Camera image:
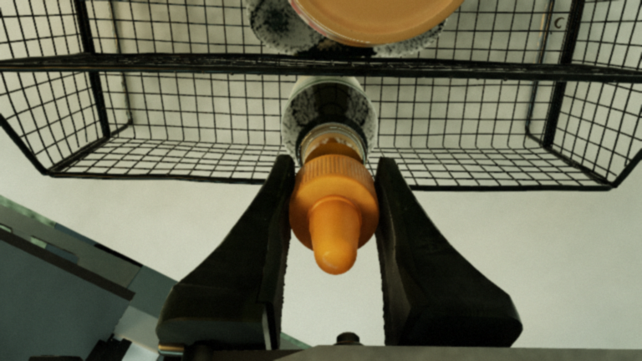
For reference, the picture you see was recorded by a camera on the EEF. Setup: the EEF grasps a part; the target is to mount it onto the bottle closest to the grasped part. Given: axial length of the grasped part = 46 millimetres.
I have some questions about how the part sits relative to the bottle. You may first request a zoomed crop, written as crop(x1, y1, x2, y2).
crop(230, 90, 420, 280)
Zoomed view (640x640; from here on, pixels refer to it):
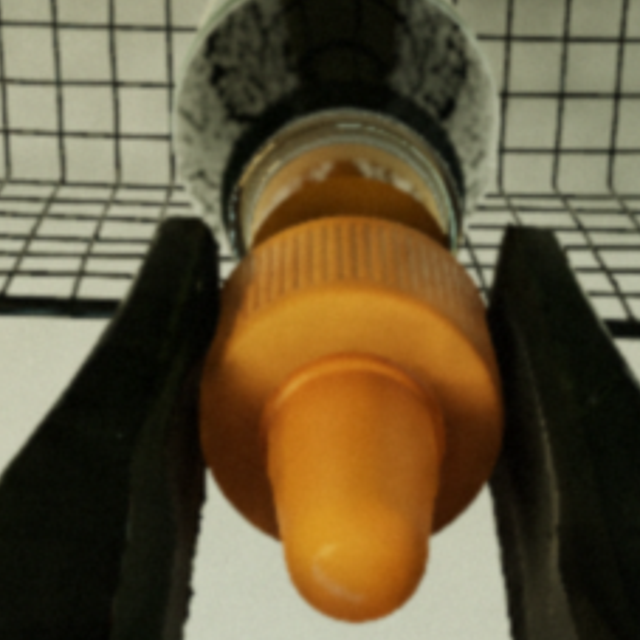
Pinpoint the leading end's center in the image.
(348,350)
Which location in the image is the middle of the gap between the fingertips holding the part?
(350,282)
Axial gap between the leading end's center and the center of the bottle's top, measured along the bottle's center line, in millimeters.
19 mm
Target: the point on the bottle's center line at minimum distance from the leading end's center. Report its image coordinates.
(355,337)
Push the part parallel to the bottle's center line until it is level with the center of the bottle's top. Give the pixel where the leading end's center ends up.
(343,288)
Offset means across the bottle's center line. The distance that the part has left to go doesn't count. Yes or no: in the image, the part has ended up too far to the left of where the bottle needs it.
Yes
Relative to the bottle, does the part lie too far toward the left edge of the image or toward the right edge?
It lies too far toward the left edge.
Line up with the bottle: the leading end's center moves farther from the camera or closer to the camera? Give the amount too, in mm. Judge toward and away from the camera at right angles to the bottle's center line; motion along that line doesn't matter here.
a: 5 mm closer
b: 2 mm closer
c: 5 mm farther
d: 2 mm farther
b
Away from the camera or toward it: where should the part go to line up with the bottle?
Toward it
